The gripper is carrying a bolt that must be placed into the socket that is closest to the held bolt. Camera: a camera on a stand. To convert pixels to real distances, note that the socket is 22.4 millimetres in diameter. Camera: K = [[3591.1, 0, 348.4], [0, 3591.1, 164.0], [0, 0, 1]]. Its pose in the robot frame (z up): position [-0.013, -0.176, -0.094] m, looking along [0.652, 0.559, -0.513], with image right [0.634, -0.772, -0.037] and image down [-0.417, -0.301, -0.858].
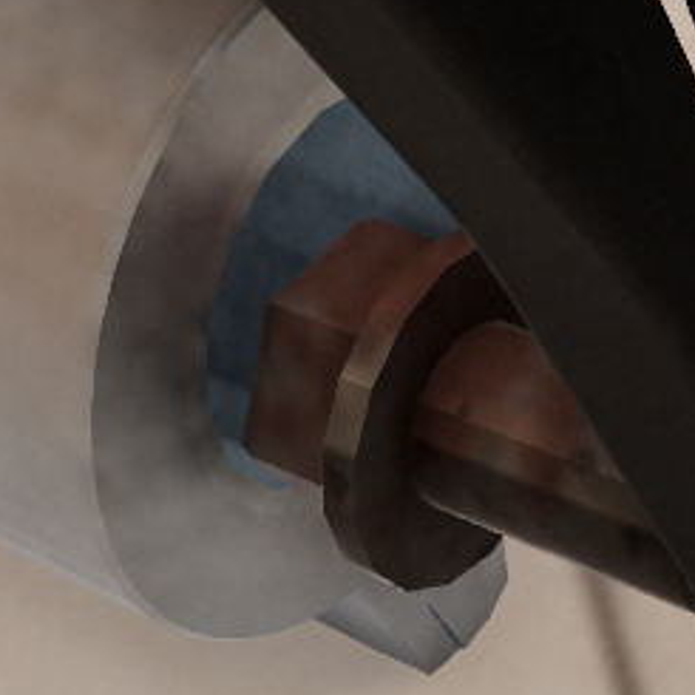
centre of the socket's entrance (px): [349, 285]
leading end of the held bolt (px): [331, 359]
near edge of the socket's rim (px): [233, 235]
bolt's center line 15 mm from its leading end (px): [566, 452]
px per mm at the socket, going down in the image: 19.1
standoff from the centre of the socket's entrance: 1.3 mm
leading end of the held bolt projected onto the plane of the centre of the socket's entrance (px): [311, 351]
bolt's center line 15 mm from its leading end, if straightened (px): [564, 460]

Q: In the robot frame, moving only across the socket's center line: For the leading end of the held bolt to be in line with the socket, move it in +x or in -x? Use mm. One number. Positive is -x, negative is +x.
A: -3.2

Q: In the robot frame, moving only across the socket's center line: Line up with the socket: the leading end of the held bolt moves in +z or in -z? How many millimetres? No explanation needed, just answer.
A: +z, 2.4 mm

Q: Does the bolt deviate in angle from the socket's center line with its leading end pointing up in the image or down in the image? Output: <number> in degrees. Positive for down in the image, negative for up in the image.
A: 1

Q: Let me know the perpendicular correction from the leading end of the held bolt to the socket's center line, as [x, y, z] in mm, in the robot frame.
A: [3.2, 0.0, 2.4]

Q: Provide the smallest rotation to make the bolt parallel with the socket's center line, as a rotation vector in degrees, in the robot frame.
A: [1, 0, -1]

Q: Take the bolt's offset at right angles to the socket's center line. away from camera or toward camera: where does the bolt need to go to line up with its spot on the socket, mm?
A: away from camera, 0.9 mm

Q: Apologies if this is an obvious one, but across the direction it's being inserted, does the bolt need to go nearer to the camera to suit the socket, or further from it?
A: further
